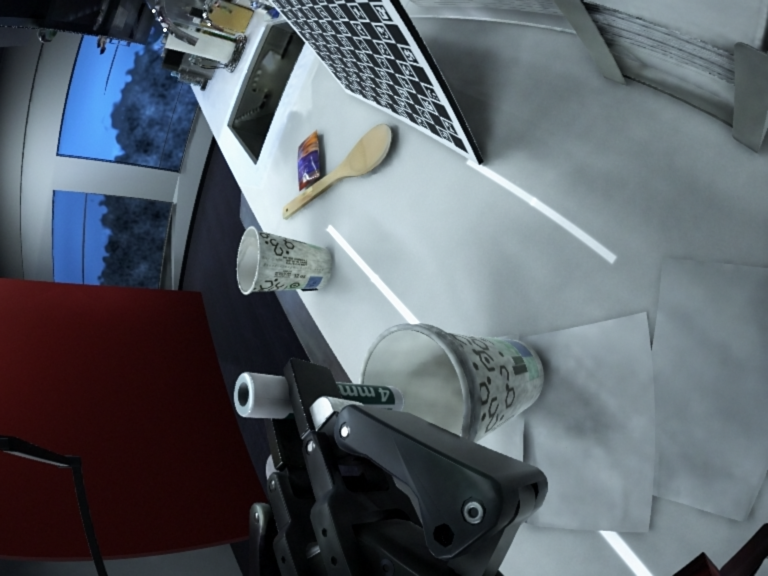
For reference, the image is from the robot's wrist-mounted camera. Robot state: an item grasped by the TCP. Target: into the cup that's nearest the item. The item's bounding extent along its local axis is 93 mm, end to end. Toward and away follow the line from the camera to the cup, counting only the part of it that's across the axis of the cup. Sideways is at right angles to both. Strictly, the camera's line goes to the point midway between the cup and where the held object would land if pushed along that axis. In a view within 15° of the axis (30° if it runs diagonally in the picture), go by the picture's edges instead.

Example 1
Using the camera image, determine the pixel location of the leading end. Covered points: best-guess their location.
x=394, y=401

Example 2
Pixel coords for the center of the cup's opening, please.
x=404, y=400

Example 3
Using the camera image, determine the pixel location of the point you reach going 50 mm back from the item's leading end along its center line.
x=325, y=400

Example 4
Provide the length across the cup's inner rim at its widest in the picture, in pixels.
143 px

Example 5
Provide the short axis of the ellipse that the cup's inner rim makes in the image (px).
100 px

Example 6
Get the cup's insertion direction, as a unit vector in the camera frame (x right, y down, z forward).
[0.76, 0.06, 0.65]

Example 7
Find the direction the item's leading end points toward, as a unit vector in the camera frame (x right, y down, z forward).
[0.65, 0.24, 0.72]

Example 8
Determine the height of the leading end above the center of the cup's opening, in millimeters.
7.6 mm

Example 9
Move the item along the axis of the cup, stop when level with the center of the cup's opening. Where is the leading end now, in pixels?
x=403, y=399

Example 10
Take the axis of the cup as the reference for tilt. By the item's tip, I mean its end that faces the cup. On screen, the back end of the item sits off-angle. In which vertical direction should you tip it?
Down

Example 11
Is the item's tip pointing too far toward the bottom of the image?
Yes

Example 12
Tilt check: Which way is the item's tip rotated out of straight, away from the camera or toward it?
The tip is rotated 10° away from the camera.

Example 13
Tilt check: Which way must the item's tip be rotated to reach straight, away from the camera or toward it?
The tip must be rotated 10° toward the camera.

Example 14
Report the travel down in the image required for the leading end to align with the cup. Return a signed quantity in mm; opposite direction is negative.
0.6
